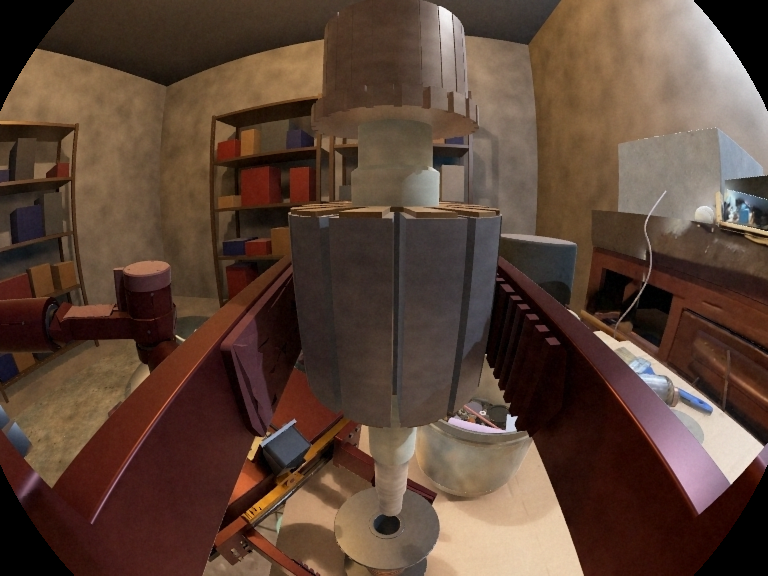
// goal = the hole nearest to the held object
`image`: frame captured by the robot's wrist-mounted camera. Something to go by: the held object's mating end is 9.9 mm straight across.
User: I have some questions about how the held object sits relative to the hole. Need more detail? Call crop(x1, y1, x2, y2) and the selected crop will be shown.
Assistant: crop(320, 436, 460, 576)
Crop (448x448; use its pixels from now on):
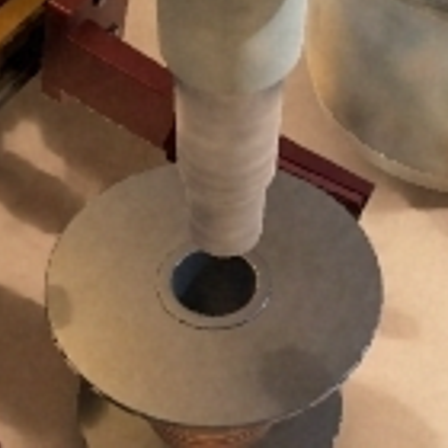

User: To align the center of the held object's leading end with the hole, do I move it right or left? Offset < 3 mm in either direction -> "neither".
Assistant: neither

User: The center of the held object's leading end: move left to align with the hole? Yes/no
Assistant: yes

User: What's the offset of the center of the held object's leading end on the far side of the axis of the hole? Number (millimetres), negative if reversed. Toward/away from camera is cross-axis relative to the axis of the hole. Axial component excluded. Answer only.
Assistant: -6.9

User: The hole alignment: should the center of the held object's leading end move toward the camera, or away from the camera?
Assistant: away

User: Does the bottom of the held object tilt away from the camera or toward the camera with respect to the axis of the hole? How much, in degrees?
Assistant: away, 4°
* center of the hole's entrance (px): (214,281)
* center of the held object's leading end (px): (225,229)
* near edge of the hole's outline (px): (212,316)
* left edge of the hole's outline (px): (171,280)
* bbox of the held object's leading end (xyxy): [188, 201, 261, 259]
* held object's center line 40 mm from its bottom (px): (229,67)
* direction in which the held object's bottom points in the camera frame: [0.00, 0.94, 0.33]
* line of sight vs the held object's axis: 27°
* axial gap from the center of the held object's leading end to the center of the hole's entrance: 29.5 mm
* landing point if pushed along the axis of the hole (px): (221,316)
